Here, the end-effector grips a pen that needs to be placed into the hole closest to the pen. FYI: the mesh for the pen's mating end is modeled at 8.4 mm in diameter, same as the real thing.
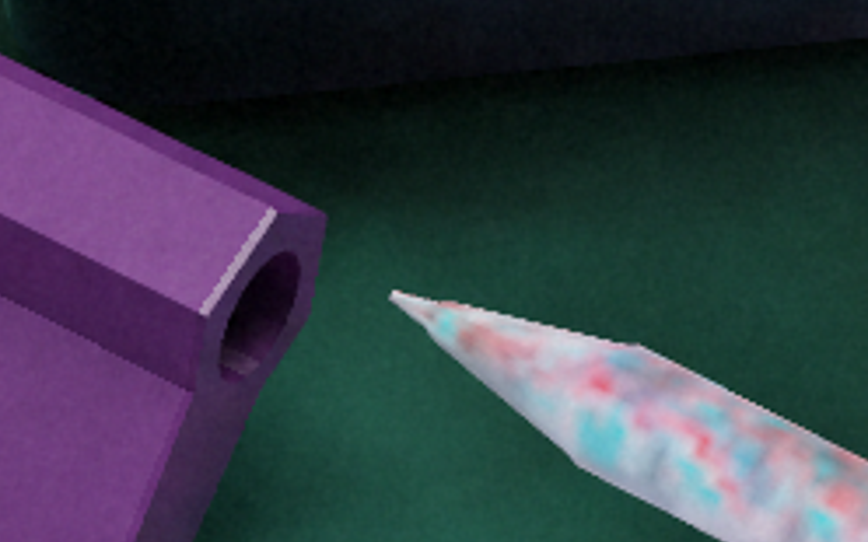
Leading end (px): (392, 295)
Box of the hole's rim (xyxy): [218, 250, 299, 383]
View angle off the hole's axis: 69°
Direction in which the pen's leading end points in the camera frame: [-0.85, -0.43, 0.32]
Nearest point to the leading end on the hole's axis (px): (362, 368)
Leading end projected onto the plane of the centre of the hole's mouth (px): (288, 244)

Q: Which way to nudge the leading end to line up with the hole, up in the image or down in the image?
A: Down

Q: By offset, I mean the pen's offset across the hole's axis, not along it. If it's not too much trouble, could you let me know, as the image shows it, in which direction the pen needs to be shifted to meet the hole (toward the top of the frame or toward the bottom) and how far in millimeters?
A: Toward the bottom of the frame, 5.0 mm

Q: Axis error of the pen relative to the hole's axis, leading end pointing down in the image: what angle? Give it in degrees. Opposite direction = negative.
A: -1

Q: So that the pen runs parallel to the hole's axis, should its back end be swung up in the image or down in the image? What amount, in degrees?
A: 1° up
